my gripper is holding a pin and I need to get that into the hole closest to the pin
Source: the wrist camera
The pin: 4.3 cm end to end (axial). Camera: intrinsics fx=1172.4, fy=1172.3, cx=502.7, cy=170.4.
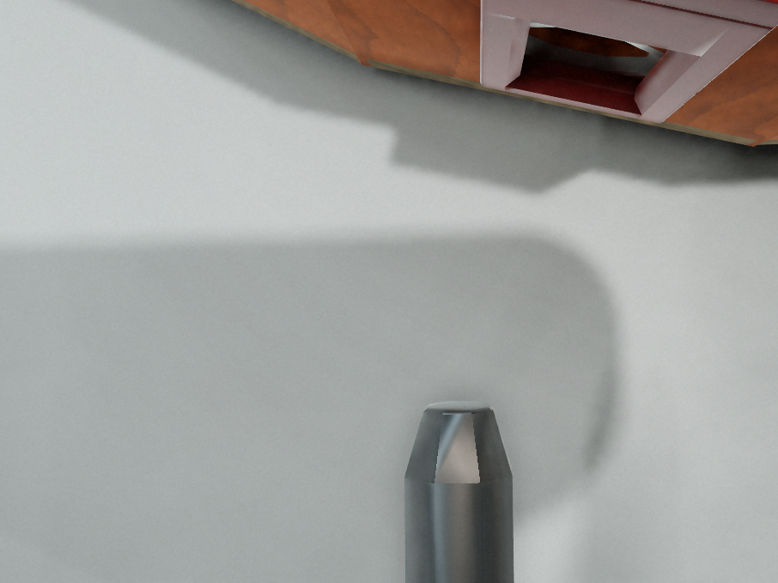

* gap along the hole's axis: 26 mm
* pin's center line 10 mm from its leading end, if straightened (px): (431, 537)

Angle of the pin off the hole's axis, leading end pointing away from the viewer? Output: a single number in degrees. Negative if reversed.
-2.1

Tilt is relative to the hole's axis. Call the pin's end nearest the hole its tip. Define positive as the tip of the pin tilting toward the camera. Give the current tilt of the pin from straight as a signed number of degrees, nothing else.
2.1
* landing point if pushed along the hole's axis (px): (524, 75)
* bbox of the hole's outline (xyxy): [512, 21, 686, 109]
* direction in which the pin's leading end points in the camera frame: [-0.02, -1.00, 0.06]

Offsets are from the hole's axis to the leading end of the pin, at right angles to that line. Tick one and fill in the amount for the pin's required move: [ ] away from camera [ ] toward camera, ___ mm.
Toward camera, 6 mm
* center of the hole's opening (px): (587, 71)
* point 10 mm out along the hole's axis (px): (560, 208)
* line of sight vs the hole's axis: 79.5 degrees
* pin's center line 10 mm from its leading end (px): (459, 539)

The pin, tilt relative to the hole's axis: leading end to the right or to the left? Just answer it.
left
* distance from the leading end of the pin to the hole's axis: 8 mm
